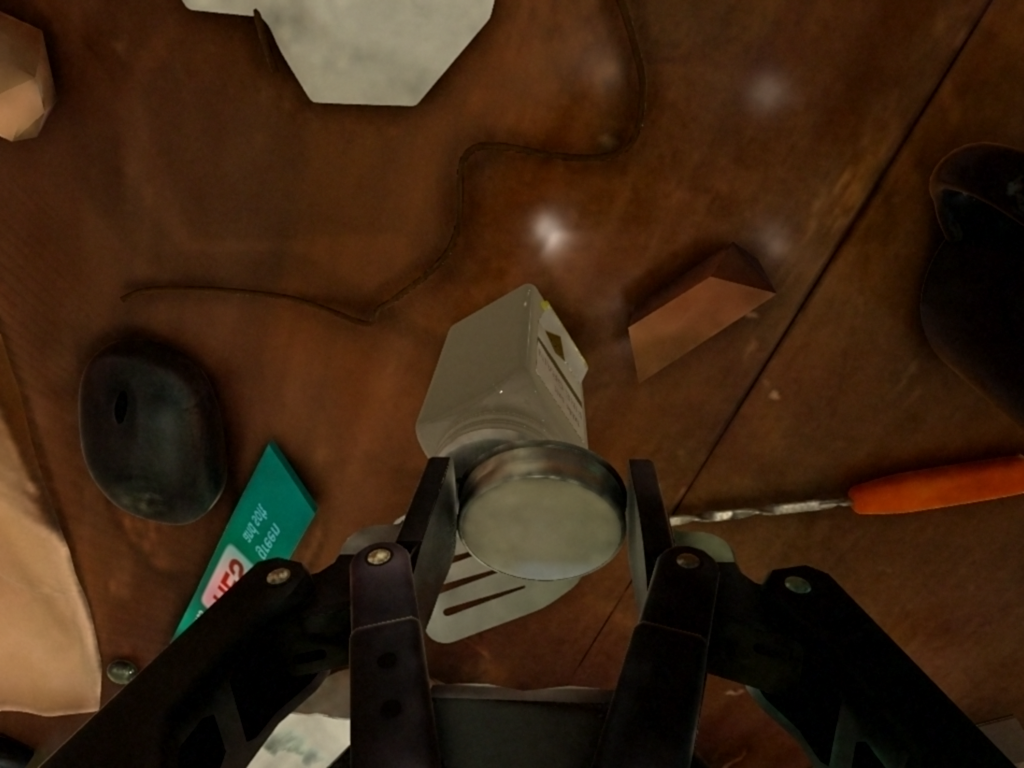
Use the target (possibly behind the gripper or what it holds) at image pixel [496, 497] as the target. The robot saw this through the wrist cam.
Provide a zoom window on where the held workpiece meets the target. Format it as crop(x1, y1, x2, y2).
crop(400, 330, 760, 690)
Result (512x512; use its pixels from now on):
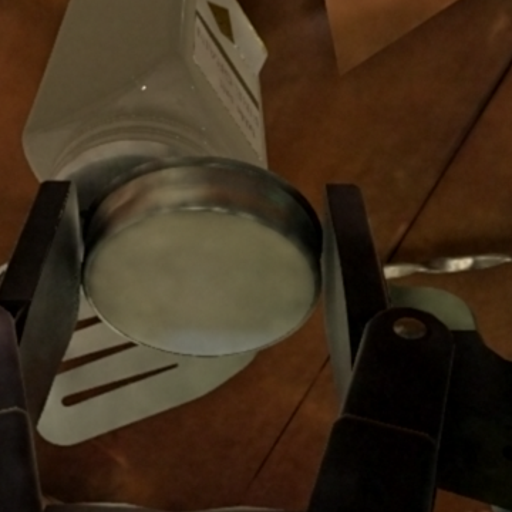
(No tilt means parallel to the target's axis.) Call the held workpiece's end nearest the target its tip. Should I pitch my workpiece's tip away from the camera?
Yes.
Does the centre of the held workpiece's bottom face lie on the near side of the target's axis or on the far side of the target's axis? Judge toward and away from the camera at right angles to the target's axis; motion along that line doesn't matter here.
Near side
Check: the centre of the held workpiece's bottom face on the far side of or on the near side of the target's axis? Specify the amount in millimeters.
Near side, 6.2 mm
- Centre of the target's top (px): (136, 238)
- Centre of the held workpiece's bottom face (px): (201, 240)
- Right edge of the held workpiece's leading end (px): (322, 250)
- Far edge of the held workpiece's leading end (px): (193, 314)
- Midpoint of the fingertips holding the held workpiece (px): (202, 220)
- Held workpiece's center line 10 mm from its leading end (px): (200, 283)
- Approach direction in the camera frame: [0.06, -0.48, 0.88]
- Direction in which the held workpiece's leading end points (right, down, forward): [0.06, -0.63, 0.78]
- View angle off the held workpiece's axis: 49°
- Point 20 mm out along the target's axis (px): (127, 309)
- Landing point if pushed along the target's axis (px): (202, 218)
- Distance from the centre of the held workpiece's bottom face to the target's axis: 13.9 mm
